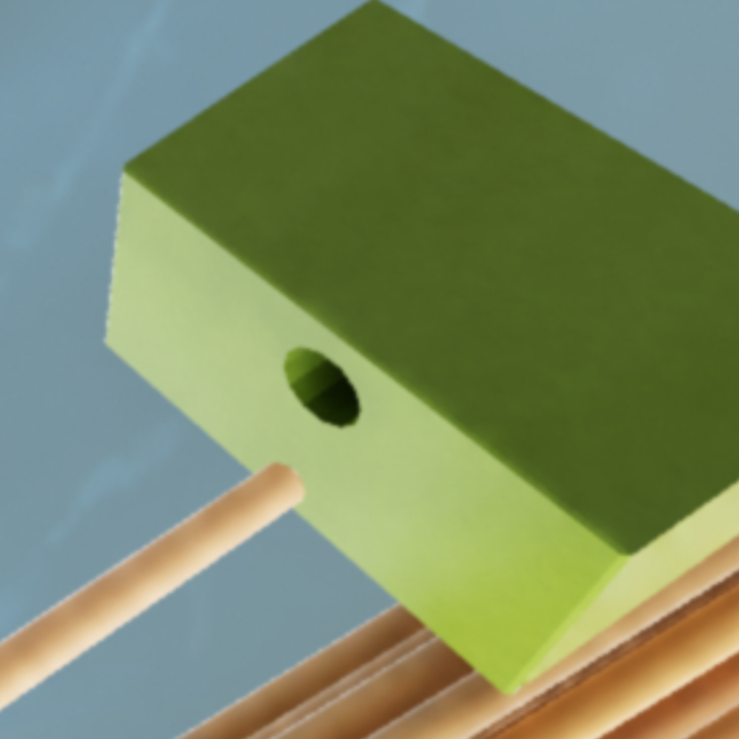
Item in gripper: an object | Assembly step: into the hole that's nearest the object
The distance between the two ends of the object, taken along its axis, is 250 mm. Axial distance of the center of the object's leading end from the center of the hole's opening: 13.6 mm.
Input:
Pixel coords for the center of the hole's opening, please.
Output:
(321, 387)
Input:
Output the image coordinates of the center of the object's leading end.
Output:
(291, 478)
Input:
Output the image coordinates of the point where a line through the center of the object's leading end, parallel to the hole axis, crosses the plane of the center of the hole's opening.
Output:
(389, 410)
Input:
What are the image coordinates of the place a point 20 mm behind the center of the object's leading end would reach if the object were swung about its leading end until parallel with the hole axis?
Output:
(145, 578)
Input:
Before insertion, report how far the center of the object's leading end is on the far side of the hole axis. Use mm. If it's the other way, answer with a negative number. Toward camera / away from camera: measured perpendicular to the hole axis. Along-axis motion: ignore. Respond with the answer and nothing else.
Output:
-7.4
